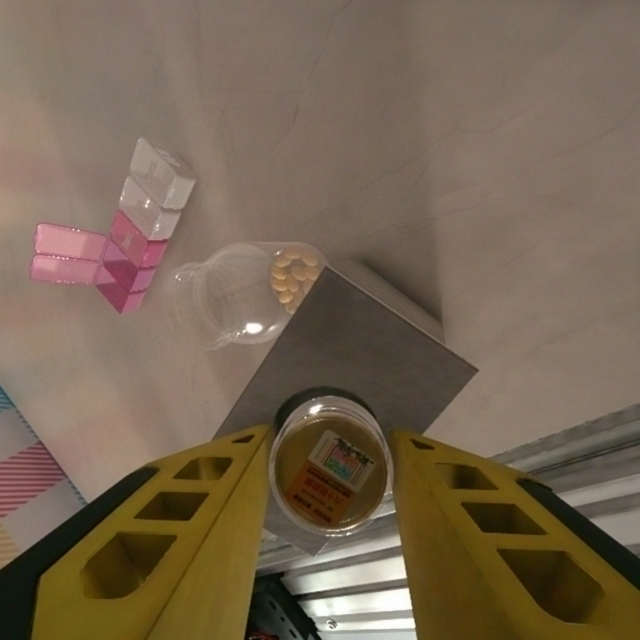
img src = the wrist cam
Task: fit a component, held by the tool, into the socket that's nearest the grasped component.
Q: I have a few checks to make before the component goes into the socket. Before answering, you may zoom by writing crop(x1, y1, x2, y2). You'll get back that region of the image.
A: crop(270, 350, 460, 540)
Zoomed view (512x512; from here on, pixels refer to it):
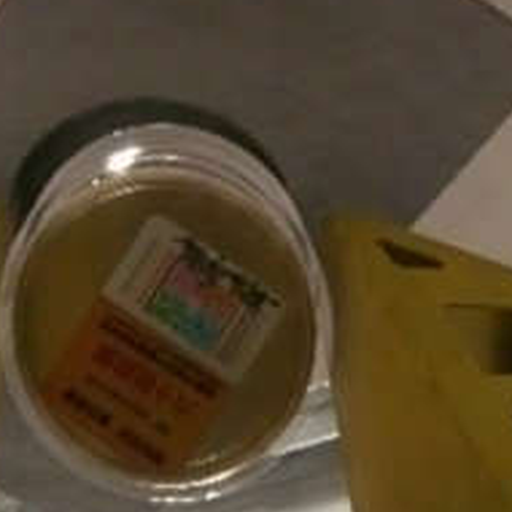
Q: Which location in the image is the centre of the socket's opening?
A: [148, 232]
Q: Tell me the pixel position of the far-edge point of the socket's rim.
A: [145, 356]
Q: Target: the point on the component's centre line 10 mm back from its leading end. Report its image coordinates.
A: [162, 306]
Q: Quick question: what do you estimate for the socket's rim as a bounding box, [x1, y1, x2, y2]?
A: [3, 98, 296, 355]
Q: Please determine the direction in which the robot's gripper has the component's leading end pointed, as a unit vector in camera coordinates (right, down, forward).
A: [0.07, 0.06, 1.00]
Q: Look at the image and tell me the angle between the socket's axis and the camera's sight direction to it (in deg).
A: 37
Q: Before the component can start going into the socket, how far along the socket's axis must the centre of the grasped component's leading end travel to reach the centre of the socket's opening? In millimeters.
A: 7 mm
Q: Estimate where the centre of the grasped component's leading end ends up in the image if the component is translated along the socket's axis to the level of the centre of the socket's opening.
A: [165, 234]
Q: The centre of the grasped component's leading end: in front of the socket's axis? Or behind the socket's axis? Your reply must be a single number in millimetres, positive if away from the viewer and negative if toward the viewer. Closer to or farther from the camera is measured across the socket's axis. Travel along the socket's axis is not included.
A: 0
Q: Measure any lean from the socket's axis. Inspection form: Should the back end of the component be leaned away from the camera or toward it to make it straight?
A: The back end should be leaned 16° away from the camera.
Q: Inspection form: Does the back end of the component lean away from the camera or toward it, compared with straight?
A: The back end leans 16° toward the camera.
